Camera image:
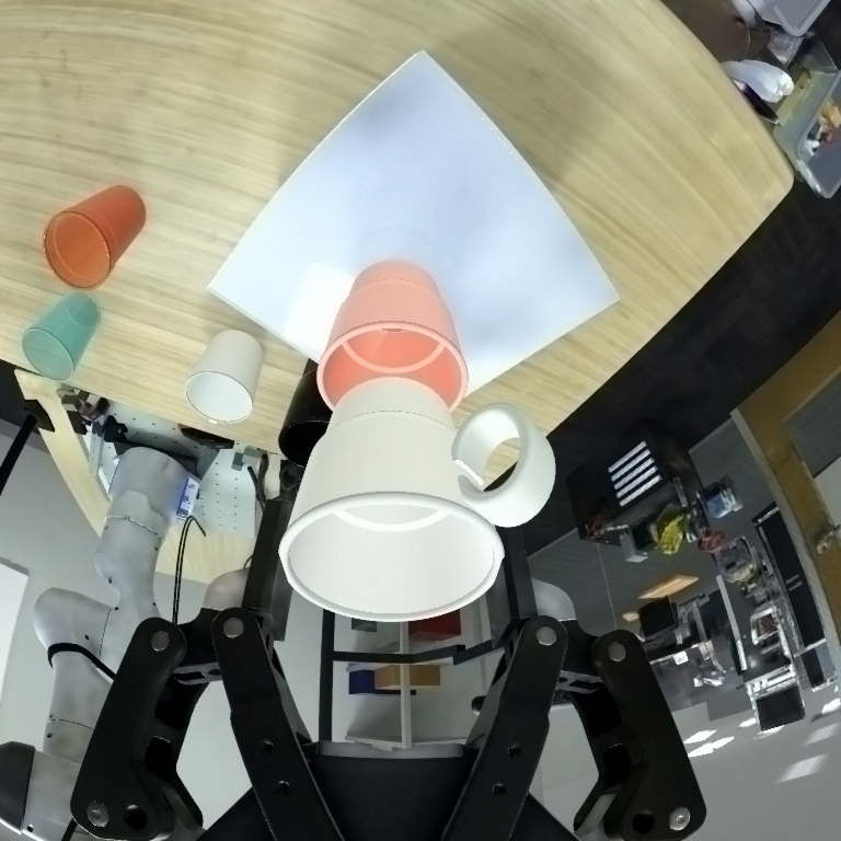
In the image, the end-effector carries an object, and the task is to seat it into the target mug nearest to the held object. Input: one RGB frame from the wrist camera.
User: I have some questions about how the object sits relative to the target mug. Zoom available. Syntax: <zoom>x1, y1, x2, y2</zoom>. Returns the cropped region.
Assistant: <zoom>180, 270, 610, 700</zoom>
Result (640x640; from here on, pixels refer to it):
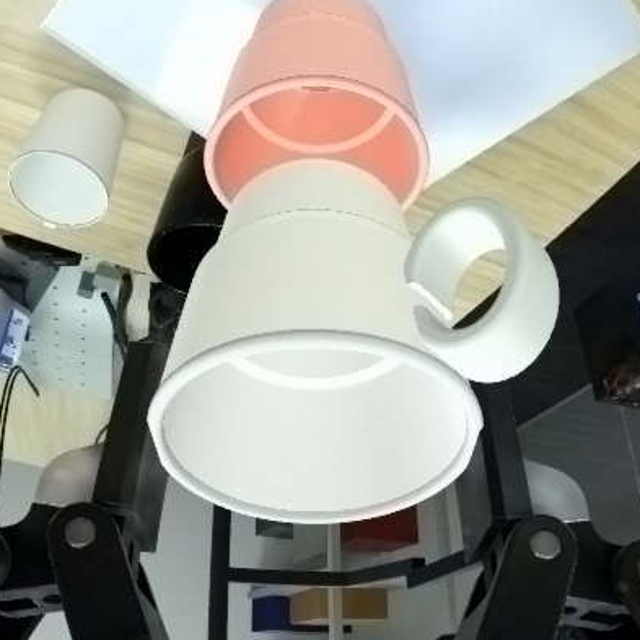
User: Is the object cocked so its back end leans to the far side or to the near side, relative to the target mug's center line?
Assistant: near side
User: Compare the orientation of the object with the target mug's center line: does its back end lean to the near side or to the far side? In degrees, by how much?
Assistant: near side, 12 deg
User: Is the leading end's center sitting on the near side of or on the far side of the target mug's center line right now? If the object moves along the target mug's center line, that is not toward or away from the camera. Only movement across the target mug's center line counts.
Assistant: far side
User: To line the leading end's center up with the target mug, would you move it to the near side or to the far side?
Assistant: near side
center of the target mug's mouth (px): (316,171)
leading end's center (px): (315,232)
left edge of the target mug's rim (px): (213,169)
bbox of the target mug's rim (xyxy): [213, 88, 419, 237]
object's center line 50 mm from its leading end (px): (314,384)
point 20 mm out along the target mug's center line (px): (315,226)
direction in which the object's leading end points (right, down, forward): [-0.05, -0.60, 0.80]
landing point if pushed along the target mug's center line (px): (316,183)
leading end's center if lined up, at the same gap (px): (315,220)
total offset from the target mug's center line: 4.7 mm
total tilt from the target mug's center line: 12 deg
